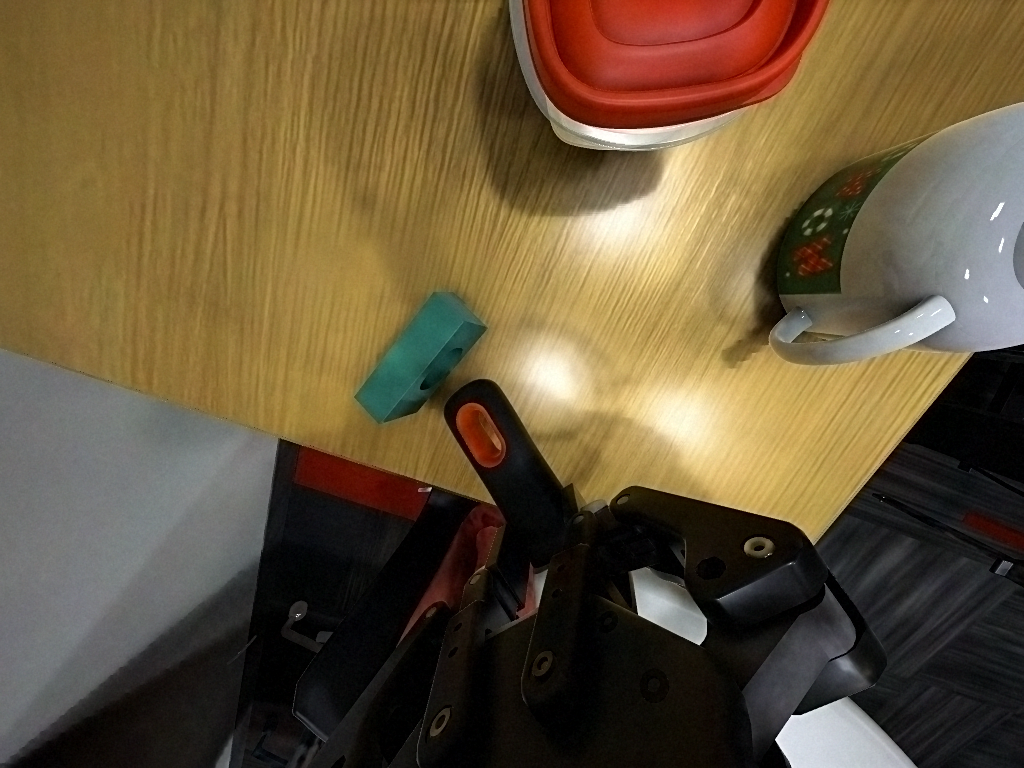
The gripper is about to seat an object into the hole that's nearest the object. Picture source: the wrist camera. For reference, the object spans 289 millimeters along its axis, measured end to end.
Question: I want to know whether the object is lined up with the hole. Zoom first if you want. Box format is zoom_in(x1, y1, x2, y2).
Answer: zoom_in(360, 240, 670, 550)
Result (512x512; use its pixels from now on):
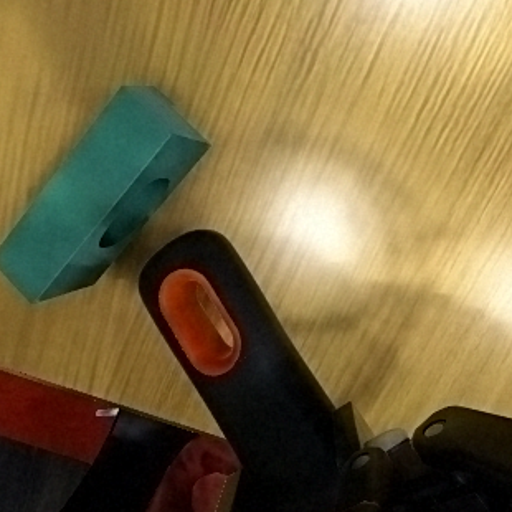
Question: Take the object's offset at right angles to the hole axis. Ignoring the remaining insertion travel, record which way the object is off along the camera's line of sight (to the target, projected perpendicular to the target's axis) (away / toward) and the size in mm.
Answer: Toward, 19.6 mm
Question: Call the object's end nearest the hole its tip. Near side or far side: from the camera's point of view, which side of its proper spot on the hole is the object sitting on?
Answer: Near side
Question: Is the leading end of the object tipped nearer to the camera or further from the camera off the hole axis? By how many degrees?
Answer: 0 degrees
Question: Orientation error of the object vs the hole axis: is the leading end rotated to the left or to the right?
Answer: right
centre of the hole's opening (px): x=134, y=213
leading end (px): x=169, y=245
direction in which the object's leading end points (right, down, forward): [-0.56, -0.82, 0.14]
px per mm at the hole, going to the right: 2.5
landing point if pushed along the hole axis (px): x=124, y=199
